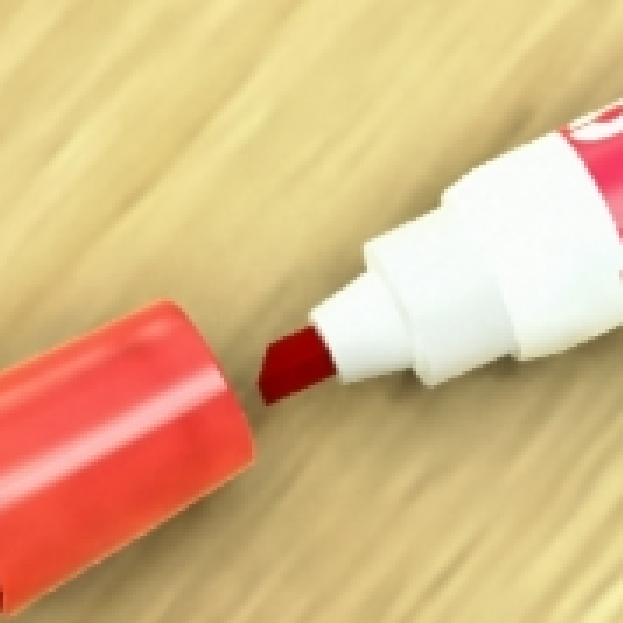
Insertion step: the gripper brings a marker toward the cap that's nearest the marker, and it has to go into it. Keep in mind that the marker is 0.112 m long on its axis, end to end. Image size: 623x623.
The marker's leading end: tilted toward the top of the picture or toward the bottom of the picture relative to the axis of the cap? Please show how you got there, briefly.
Leading end at [256, 387]
30 mm back along its center line: [590, 233]
If it were straight, that would be at [575, 212]
The difference has a component of 26.0 px toward the bottom of the picture
At about 12.3 px/mm, that's 26.0 / 12.3 = 2.1 mm
Its rear end leans asin(2.1 / 30) = 4° that way, so its leading end points toward the top of the picture
=> up
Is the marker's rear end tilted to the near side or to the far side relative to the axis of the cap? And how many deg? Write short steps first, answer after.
Leading end at [256, 387]
30 mm back along its center line: [590, 233]
If it were straight, that would be at [575, 212]
The difference has a component of 4.3 px to the near side
At about 2.74 px/mm, that's 4.3 / 2.74 = 1.6 mm
Its rear end leans asin(1.6 / 30) = 3° that way, so its leading end points to the far side
=> 3° to the near side
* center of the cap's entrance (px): [209, 380]
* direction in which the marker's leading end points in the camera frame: [-0.90, 0.41, -0.17]
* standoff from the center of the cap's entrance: 3.4 mm
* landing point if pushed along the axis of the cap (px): [220, 406]
